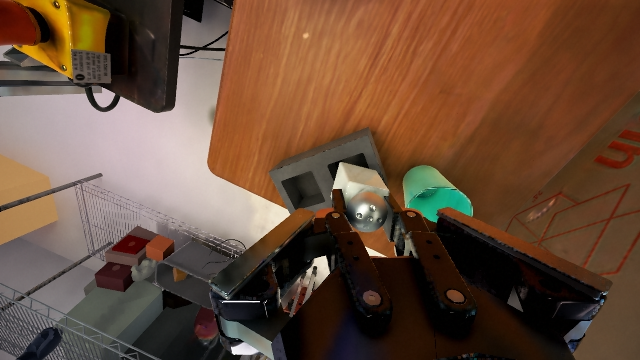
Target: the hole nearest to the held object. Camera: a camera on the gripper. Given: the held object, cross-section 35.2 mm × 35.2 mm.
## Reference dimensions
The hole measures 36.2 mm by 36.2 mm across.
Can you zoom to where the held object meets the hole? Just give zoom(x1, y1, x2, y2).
zoom(270, 80, 430, 240)
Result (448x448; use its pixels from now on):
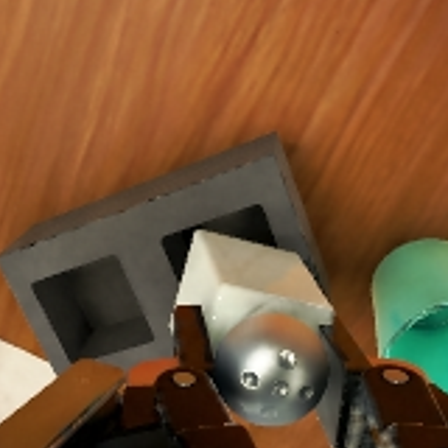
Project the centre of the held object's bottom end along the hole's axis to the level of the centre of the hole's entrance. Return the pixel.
(234,283)
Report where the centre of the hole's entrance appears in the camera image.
(227,268)
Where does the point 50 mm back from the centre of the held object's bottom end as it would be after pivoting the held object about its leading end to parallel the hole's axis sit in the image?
(218,369)
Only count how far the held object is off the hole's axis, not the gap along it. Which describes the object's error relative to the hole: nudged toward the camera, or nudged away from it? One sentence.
It's nudged away from the camera.
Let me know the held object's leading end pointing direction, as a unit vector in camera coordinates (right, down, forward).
[0.02, -0.24, 0.97]
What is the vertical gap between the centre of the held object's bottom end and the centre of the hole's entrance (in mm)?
6.4 mm
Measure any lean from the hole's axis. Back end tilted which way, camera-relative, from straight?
Toward the camera.
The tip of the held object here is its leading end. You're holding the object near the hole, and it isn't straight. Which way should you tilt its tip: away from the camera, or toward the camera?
toward
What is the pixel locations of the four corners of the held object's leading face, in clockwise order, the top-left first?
(195,227), (300,253), (268,352), (168,328)
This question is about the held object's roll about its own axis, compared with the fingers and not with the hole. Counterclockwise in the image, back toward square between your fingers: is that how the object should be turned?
Yes
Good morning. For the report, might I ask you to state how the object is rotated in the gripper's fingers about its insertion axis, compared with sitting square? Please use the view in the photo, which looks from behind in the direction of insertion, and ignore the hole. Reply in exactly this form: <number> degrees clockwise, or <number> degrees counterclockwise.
15 degrees clockwise
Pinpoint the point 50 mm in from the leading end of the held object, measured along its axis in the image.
(257,342)
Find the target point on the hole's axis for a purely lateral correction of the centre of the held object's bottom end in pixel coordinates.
(226,276)
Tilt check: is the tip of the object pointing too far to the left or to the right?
left
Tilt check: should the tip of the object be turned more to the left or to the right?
right
